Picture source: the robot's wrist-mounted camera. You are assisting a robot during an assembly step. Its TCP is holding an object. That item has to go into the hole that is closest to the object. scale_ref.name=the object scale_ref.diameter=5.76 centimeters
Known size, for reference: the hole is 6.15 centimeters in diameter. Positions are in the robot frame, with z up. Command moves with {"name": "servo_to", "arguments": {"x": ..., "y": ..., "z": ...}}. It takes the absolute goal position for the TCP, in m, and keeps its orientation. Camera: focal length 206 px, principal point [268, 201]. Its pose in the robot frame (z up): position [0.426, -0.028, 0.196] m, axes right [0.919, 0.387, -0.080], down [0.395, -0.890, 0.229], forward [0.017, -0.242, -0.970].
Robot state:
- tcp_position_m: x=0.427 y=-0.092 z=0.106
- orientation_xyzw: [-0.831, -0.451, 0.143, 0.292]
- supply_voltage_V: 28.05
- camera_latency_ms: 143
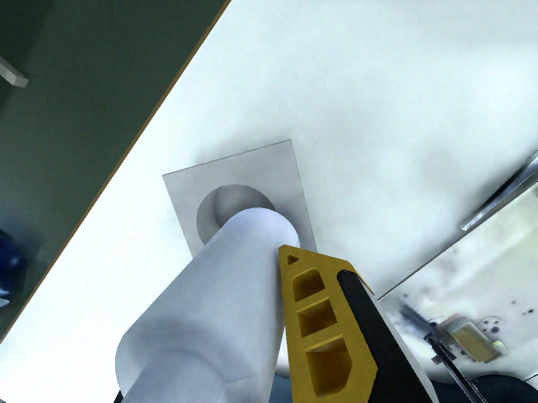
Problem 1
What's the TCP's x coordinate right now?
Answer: 0.427
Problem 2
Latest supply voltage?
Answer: 28.05 V
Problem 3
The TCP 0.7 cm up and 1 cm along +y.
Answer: {"name": "servo_to", "arguments": {"x": 0.427, "y": -0.082, "z": 0.113}}
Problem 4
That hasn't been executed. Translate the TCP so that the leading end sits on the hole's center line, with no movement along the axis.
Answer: {"name": "servo_to", "arguments": {"x": 0.406, "y": -0.086, "z": 0.106}}
